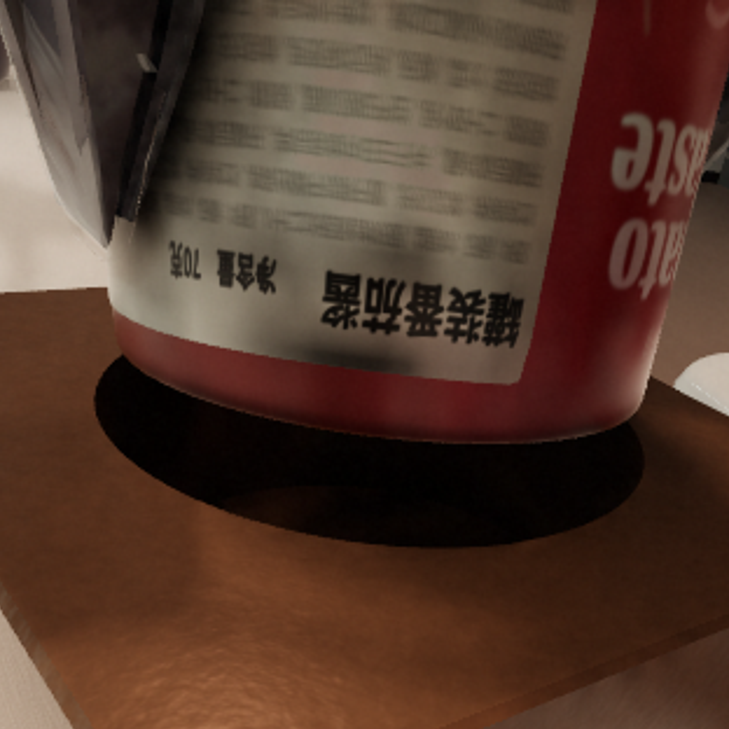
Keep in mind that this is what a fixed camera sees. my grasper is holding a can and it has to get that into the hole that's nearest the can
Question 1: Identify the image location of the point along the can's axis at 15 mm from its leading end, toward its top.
(400, 194)
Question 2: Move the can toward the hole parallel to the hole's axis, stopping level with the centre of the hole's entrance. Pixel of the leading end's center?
(381, 407)
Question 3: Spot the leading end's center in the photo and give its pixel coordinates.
(385, 367)
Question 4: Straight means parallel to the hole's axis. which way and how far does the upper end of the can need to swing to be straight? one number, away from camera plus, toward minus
-7.4°
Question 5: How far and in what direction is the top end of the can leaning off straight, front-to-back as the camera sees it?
7.4° away from the camera
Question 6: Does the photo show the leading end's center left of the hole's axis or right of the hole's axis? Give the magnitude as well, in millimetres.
0 mm
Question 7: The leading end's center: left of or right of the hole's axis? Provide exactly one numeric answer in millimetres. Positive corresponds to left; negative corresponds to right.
0
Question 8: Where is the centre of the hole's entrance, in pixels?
(378, 407)
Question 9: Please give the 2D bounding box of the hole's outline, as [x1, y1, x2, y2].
[96, 315, 644, 547]
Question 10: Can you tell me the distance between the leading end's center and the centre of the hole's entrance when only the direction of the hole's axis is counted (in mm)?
4 mm
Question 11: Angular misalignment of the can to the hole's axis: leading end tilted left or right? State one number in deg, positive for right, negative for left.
+0.6
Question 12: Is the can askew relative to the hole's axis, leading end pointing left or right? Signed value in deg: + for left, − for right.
-0.6
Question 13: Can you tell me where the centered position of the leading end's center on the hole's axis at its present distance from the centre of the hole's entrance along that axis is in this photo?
(382, 367)
